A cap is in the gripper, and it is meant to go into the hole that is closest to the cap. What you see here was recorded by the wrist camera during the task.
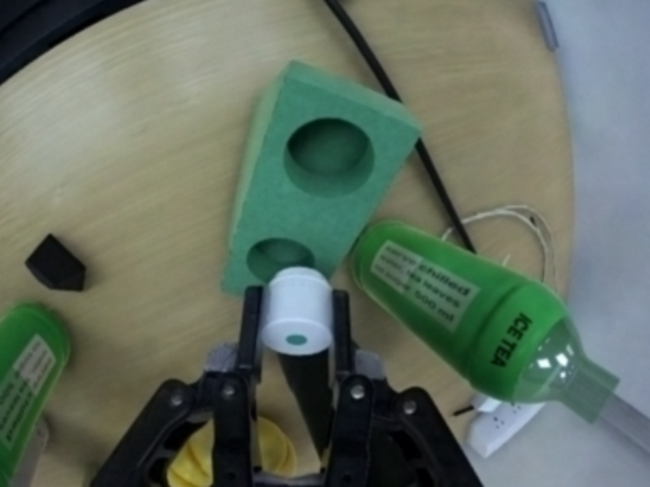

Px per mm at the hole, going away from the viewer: 1.4
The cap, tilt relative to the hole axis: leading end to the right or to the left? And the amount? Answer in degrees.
0.1 deg left
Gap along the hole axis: 11.3 mm
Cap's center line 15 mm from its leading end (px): (298, 312)
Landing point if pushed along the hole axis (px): (300, 267)
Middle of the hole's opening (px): (280, 263)
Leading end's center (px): (299, 285)
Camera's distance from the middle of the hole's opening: 14.9 cm
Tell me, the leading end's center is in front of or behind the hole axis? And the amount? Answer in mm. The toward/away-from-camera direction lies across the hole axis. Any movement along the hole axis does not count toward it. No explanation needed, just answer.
1.2 mm behind
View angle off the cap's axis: 50.6 deg
